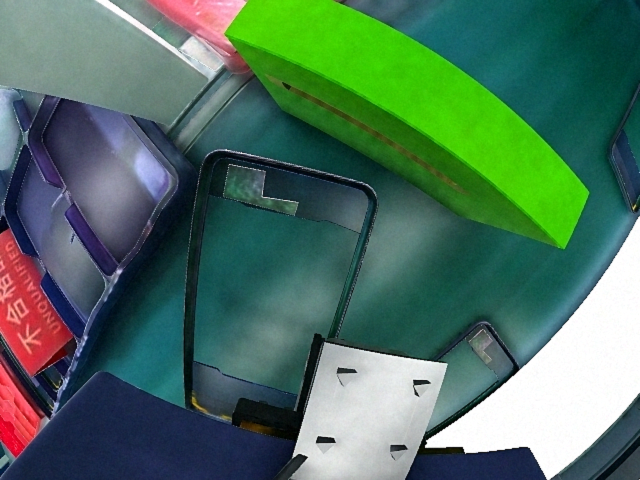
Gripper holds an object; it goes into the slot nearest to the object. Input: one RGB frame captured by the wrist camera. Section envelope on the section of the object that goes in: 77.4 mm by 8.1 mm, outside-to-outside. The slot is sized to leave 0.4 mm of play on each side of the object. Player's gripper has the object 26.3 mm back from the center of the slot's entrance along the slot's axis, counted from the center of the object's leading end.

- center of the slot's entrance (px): (370, 131)
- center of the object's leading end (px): (292, 163)
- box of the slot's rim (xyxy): [281, 81, 457, 184]
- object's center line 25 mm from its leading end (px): (278, 221)
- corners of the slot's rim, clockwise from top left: (281, 81), (457, 184), (448, 184), (285, 88)
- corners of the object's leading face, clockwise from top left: (213, 147), (220, 148), (371, 184), (373, 184)
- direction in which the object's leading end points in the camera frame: [0.24, -0.94, -0.24]
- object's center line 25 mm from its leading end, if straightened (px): (263, 215)
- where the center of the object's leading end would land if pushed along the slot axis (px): (323, 109)
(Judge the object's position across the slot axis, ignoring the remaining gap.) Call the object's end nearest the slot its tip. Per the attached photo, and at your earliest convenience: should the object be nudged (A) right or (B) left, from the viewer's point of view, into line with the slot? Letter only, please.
A
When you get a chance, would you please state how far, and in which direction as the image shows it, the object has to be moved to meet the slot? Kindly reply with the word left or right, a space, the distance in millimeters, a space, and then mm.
right 20.3 mm
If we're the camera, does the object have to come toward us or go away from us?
toward us
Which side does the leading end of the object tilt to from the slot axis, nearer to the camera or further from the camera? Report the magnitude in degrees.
1° nearer
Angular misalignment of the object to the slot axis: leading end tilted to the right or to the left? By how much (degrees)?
16° left
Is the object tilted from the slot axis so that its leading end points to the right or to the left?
left
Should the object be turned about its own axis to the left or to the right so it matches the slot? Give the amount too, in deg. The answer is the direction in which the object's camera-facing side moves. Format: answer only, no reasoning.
2° left
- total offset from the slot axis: 22.4 mm
